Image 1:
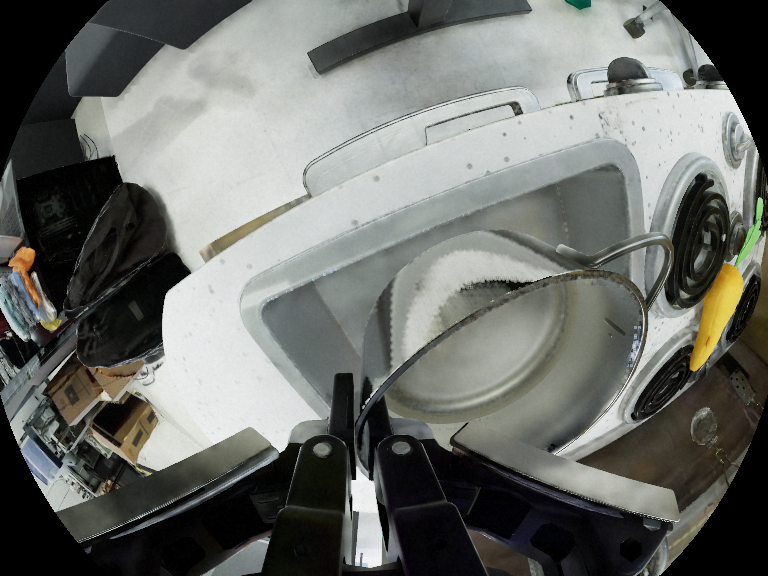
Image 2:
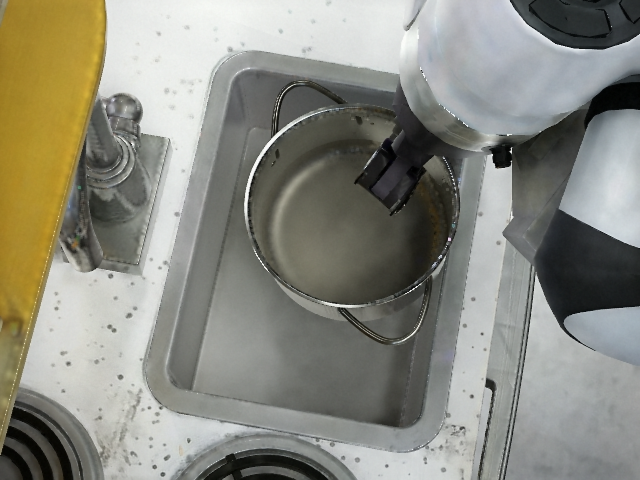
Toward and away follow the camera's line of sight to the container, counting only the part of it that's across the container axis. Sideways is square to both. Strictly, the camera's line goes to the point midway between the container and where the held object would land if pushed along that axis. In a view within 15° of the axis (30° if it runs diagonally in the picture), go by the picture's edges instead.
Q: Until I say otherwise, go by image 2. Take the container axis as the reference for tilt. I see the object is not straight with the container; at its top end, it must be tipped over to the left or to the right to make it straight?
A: It must be tipped to the right.
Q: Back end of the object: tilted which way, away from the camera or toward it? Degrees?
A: Toward the camera, 5°
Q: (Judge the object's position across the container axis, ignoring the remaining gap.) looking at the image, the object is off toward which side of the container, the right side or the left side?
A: the right side
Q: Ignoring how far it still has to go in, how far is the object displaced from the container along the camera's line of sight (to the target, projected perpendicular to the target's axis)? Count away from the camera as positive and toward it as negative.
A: +2.7 mm
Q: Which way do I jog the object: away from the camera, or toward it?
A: toward
